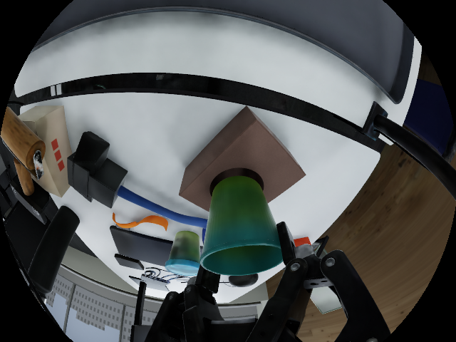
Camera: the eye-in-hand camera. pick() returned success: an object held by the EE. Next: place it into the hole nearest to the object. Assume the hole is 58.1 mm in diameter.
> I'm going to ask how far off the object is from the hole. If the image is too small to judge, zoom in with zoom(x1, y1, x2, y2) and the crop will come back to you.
zoom(150, 160, 290, 300)
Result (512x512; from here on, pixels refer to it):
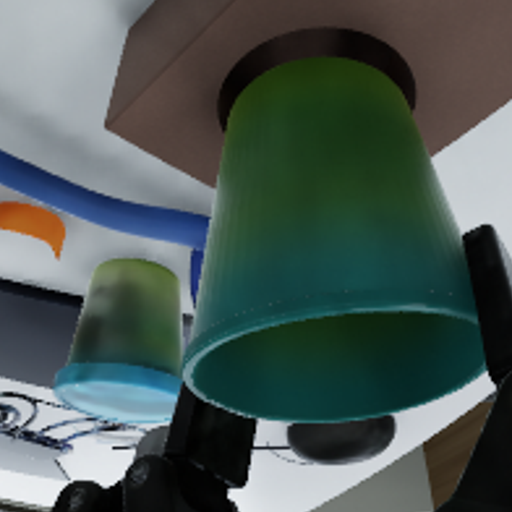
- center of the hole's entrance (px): (318, 109)
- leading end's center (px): (318, 124)
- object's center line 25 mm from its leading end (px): (326, 191)
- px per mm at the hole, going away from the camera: 2.5
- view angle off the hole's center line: 43.6°
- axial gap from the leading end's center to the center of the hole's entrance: 3 mm
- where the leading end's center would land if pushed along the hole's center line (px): (317, 116)

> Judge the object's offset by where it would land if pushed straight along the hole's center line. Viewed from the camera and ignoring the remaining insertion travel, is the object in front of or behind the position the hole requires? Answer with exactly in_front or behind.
behind

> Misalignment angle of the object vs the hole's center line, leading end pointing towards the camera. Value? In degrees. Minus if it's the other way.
-0.7
